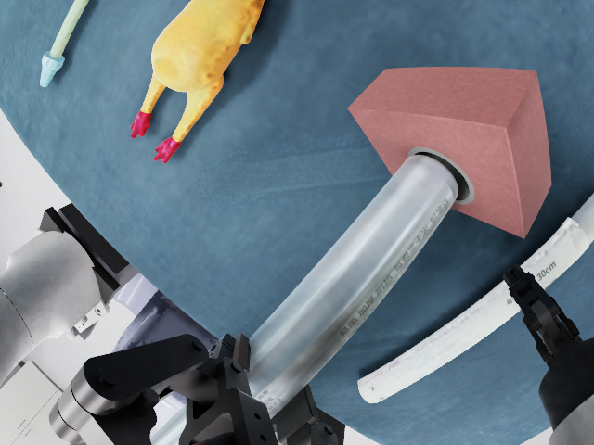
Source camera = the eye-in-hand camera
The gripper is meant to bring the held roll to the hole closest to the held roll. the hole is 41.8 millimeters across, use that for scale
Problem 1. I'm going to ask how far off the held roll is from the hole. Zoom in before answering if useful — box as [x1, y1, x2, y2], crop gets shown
[260, 100, 510, 350]
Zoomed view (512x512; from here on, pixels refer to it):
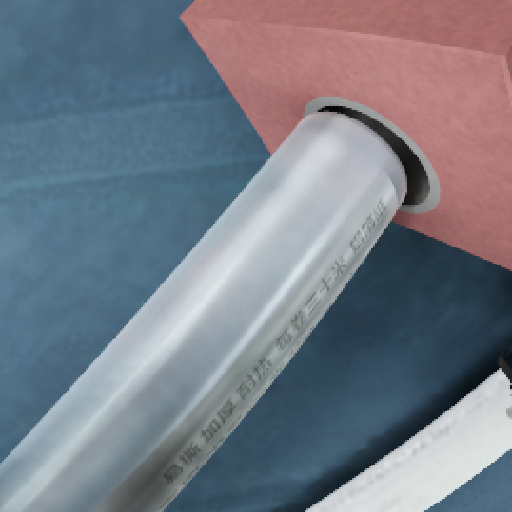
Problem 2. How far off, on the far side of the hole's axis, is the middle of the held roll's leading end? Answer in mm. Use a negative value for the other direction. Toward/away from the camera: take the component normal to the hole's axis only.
0.7
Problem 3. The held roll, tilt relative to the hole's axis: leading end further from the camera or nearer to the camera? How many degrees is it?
further, 7°
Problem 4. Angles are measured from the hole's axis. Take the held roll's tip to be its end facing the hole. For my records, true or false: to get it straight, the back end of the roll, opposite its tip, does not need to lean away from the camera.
False
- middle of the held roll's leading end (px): (354,157)
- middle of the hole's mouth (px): (370,157)
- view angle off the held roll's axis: 57°
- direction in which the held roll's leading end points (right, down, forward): [0.67, -0.72, 0.17]
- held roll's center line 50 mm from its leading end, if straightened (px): (254,287)
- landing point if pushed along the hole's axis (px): (359,150)
